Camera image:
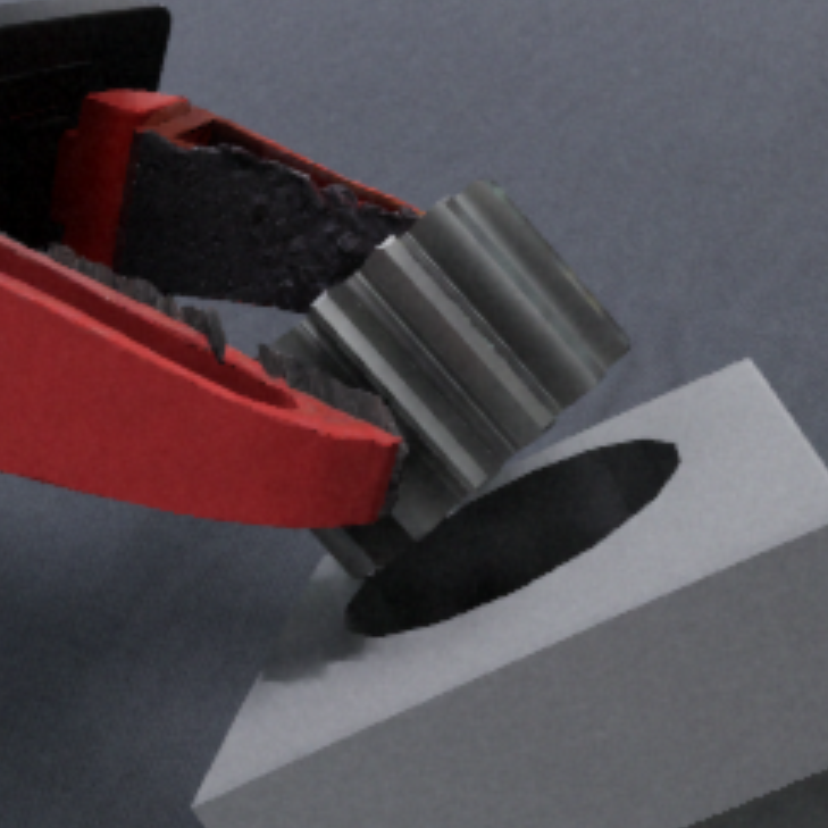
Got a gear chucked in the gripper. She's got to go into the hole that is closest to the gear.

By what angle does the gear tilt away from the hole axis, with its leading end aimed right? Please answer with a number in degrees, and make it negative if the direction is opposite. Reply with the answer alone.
13

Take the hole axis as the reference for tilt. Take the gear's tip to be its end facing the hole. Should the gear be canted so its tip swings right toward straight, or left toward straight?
Left

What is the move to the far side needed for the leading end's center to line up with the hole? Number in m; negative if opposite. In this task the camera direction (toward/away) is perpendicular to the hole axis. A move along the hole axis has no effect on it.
0.0015

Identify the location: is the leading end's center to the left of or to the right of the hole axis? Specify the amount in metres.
0.0023 m right

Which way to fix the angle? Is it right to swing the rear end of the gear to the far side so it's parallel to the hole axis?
No

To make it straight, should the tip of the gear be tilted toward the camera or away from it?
The tip should be tilted 8° away from the camera.

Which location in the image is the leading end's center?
(492, 458)

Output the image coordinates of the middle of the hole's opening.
(507, 530)

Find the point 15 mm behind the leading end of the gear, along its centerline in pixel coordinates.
(407, 362)

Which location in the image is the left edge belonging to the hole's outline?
(342, 619)

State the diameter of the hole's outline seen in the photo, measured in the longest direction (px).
376

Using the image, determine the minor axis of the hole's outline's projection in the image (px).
100

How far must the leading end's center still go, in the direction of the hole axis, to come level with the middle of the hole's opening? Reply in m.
0.0090 m

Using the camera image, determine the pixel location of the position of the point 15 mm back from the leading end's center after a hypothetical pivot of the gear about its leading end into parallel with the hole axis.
(433, 345)

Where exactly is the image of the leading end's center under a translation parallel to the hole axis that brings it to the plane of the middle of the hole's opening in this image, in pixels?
(526, 524)

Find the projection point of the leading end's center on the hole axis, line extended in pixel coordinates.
(473, 465)

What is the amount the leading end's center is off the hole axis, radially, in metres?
0.0028
